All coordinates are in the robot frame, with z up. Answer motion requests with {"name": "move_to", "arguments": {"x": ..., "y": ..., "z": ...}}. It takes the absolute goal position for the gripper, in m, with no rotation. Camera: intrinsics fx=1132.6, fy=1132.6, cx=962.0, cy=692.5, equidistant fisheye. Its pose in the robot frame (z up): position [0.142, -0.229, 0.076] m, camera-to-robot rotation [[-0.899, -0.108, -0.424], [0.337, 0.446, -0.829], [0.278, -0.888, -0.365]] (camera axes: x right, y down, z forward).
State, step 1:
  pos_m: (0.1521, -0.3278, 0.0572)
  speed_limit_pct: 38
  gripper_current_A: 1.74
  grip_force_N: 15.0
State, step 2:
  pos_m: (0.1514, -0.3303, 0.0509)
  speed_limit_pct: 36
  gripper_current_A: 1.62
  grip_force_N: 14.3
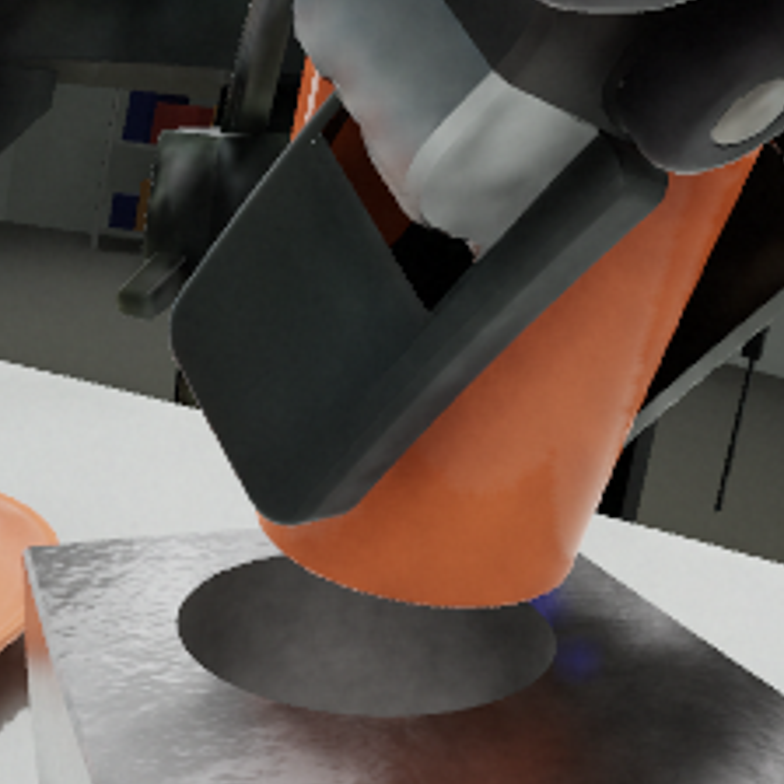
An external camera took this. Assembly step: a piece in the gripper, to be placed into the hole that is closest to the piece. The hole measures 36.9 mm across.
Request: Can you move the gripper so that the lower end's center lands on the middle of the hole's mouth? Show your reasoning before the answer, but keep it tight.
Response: Now at (0.1514, -0.3303, 0.0509)
Move by (0.0036, 0.0005, -0.0090)
x: 0.1514 + 0.0036 = 0.1550
y: -0.3303 + 0.0005 = -0.3298
z: 0.0509 - 0.0090 = 0.0419
=> {"name": "move_to", "arguments": {"x": 0.1550, "y": -0.3298, "z": 0.0419}}

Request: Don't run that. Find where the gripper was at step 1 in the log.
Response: (0.1521, -0.3278, 0.0572)
